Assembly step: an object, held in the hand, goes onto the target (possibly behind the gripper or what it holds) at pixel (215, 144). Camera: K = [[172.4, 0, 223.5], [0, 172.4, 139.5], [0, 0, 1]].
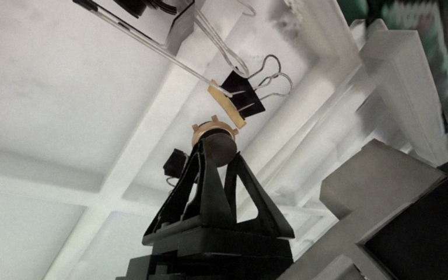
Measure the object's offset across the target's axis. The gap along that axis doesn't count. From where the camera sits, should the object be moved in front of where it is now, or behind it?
in front
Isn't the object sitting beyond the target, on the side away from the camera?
Yes
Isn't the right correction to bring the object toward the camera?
Yes
